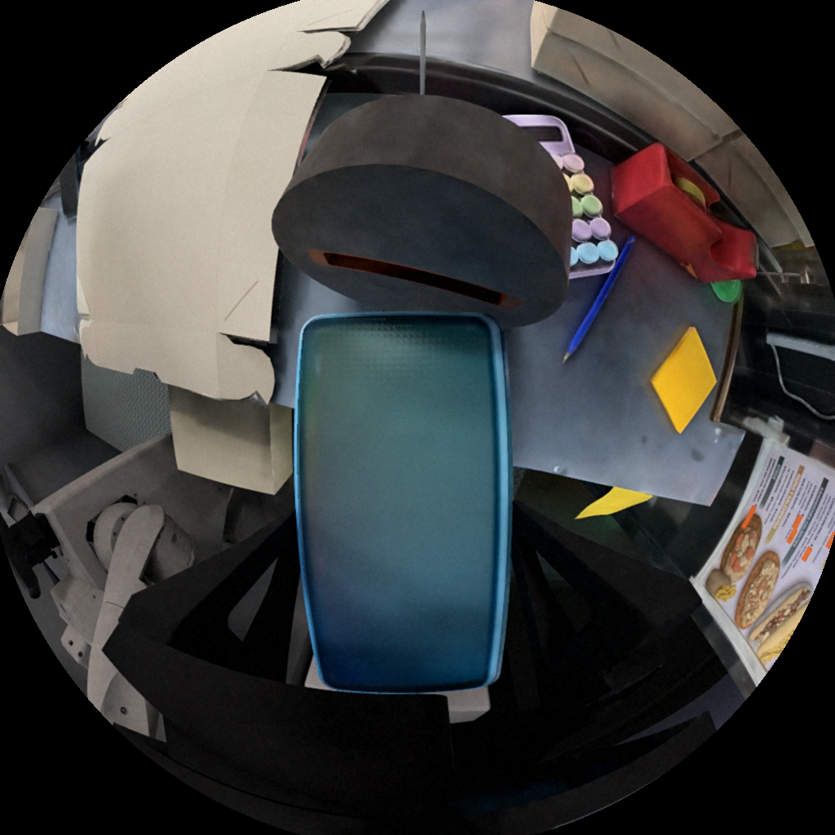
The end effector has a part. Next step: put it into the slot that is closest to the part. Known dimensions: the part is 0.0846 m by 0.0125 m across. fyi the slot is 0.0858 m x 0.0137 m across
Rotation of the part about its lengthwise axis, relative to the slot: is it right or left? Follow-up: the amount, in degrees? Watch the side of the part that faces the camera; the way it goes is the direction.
left, 1 deg
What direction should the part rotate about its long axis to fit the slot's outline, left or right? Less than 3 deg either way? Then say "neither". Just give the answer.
neither
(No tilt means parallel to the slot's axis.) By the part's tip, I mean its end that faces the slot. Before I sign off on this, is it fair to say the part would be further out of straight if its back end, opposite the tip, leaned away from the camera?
No
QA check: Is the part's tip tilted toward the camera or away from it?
The tip is tilted 9° away from the camera.
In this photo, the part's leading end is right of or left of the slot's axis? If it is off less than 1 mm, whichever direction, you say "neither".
neither
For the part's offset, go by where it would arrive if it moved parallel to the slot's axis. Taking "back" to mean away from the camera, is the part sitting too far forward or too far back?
too far forward
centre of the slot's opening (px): (413, 275)
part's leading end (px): (402, 315)
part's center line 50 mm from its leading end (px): (403, 436)
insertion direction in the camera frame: [0.25, -0.97, -0.01]
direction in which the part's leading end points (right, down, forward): [-0.02, -0.99, 0.11]
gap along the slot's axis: 22.1 mm
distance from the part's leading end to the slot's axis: 4.9 mm
